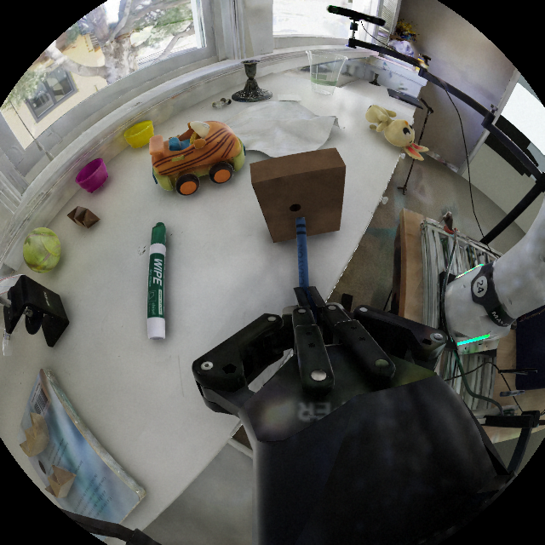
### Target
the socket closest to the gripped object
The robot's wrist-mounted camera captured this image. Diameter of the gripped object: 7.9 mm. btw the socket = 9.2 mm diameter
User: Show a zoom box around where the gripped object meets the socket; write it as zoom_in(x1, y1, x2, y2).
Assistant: zoom_in(260, 190, 360, 290)
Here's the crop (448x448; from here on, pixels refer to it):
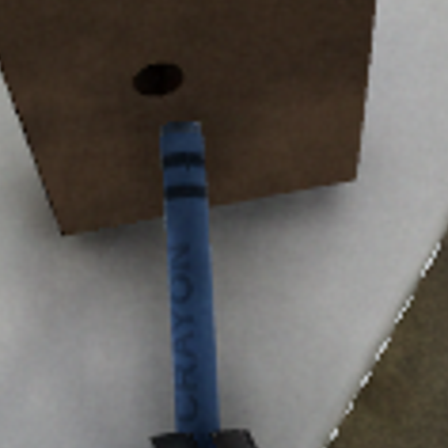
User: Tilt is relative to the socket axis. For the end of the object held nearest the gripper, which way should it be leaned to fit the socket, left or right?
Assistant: right
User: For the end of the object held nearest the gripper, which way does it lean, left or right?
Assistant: left
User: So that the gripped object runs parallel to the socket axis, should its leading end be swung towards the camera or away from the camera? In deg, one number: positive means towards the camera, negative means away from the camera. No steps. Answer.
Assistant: -21
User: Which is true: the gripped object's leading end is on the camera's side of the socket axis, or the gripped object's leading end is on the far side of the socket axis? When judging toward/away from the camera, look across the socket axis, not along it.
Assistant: Far side
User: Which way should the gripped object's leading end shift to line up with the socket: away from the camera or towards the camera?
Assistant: Towards
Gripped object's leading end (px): (180, 125)
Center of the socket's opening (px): (158, 80)
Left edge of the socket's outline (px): (133, 86)
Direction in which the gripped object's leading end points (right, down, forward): [-0.04, -1.00, 0.04]
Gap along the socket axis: 5.0 mm
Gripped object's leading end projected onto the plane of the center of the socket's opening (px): (175, 104)
